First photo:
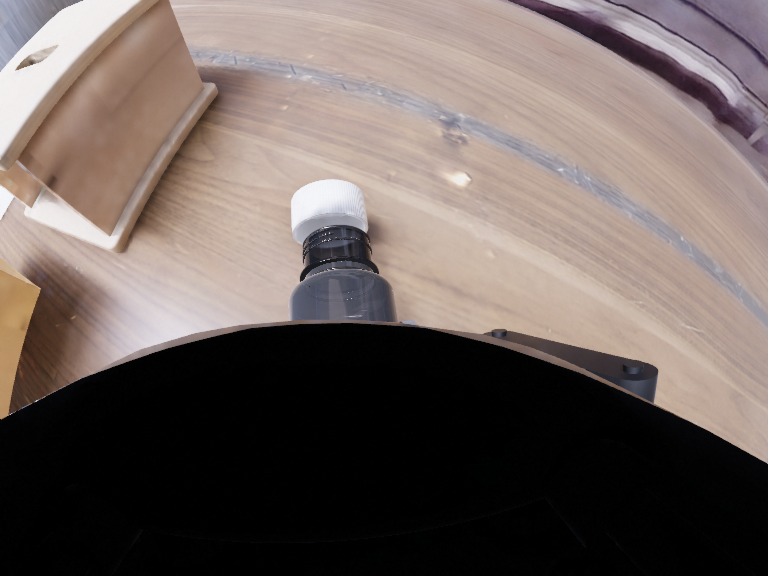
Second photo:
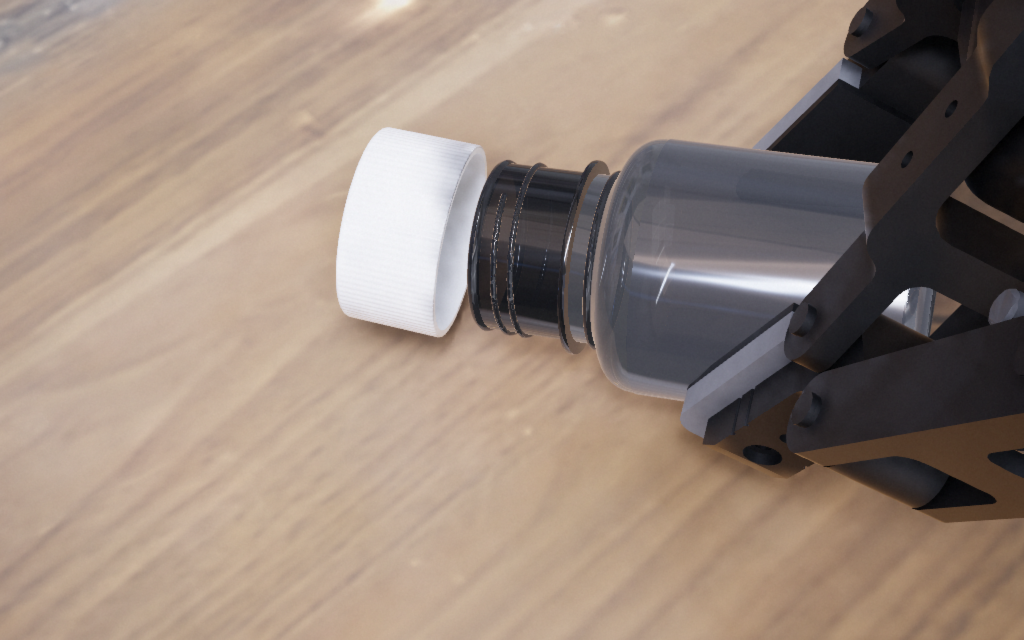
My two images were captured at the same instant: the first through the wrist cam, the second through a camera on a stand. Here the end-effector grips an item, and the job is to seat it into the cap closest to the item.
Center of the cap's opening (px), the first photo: (330, 232)
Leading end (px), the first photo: (336, 244)
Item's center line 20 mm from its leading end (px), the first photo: (339, 281)
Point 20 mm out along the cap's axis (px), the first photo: (334, 270)
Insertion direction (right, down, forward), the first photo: [-0.15, -0.94, 0.30]
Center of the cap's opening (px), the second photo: (460, 241)
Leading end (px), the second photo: (493, 245)
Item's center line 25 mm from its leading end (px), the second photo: (622, 262)
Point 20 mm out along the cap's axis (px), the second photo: (564, 263)
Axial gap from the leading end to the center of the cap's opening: 5.6 mm
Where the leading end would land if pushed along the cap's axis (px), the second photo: (464, 239)
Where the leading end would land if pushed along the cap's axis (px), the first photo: (335, 233)

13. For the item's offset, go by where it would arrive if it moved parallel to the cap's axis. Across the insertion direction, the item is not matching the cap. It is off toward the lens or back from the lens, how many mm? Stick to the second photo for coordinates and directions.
Back from the lens, 3.1 mm.

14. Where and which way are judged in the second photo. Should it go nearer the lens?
Yes

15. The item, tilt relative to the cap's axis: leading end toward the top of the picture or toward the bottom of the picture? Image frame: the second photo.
Down

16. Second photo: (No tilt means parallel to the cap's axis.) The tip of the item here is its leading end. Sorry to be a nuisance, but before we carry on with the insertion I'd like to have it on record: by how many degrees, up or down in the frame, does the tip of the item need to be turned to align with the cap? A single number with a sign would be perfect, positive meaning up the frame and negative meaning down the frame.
+4°

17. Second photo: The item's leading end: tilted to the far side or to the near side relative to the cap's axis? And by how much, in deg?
Far side, 7 degrees

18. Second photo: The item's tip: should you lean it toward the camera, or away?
toward

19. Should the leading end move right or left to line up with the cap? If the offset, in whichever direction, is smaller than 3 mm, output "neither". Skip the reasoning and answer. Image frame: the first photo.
neither

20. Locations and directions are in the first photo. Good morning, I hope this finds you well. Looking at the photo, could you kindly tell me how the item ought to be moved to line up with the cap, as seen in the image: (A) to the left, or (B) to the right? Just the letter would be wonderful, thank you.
A

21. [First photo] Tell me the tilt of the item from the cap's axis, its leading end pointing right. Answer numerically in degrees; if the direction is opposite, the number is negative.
+1
